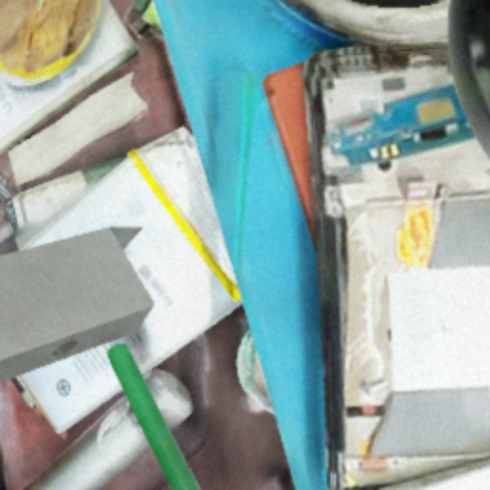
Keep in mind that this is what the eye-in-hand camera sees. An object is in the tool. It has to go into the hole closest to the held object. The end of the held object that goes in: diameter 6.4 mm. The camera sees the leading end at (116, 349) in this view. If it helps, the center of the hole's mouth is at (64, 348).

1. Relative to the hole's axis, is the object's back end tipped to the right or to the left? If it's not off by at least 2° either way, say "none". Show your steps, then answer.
Leading end at (116, 349)
30 mm back along its center line: (162, 443)
If it were straight, that would be at (171, 443)
The difference has a component of 8.5 px to the left
At about 3.83 px/mm, that's 8.5 / 3.83 = 2.2 mm
Its back end leans asin(2.2 / 30) = 4° that way, so its leading end points to the right
Final answer: Left
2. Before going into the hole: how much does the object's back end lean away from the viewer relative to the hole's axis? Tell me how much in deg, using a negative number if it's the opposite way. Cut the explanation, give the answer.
-10
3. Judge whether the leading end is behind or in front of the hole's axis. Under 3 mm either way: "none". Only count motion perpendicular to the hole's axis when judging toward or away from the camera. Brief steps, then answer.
Leading end at (116, 349), hole at (64, 348)
Gap along the axis ≈ 9.4 mm
Pushed straight in, it lands at (100, 320)
Its miss has a component of 6.7 px toward the viewer
Scale that way ≈ 1.14 px/mm
Offset = 6.7 / 1.14 = 5.9 mm
Final answer: In front
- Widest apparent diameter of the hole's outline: 28 px
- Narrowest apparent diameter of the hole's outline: 9 px
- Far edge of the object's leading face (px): (118, 353)
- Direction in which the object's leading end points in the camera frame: [-0.45, -0.76, 0.47]
